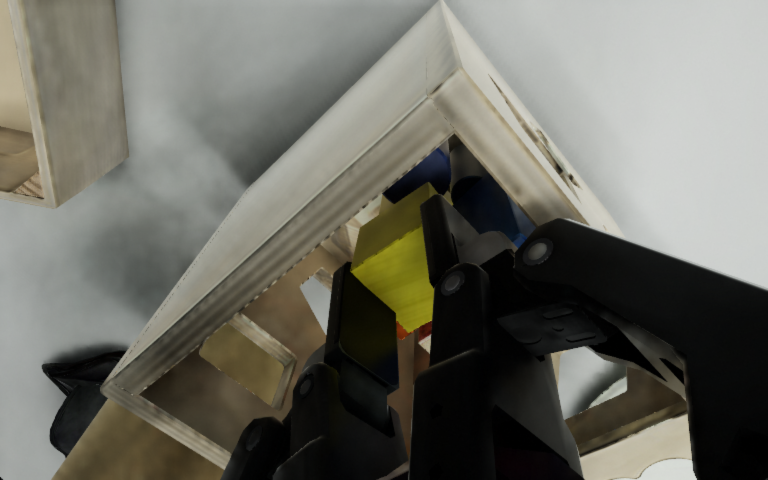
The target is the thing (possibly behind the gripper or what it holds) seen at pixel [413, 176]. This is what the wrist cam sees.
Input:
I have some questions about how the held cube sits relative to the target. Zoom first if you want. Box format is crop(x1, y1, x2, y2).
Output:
crop(340, 90, 550, 300)
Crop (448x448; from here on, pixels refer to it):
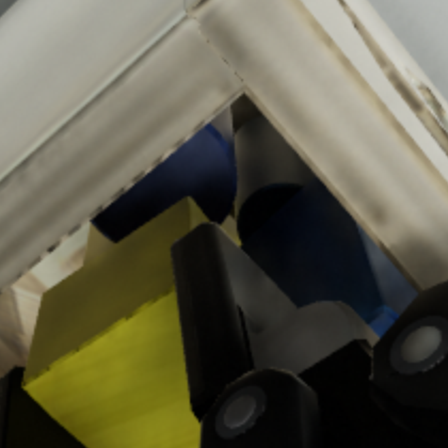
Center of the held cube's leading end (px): (167, 310)
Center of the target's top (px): (156, 185)
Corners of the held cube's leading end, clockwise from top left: (40, 293), (188, 192), (293, 327), (148, 414)
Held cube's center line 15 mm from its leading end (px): (167, 359)
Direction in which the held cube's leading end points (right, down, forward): [0.06, -0.49, 0.87]
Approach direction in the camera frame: [0.08, -0.52, 0.85]
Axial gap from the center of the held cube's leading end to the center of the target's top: 27 mm
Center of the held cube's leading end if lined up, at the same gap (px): (151, 254)
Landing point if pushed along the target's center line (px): (169, 236)
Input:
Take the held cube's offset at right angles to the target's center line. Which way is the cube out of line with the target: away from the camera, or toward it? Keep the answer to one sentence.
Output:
It is out of line away from the camera.
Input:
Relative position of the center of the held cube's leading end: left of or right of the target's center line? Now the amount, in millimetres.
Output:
3 mm right
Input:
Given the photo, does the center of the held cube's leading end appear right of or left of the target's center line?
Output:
Right
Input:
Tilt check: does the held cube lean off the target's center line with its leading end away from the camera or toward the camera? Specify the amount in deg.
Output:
2° away
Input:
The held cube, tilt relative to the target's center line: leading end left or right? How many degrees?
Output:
1° left
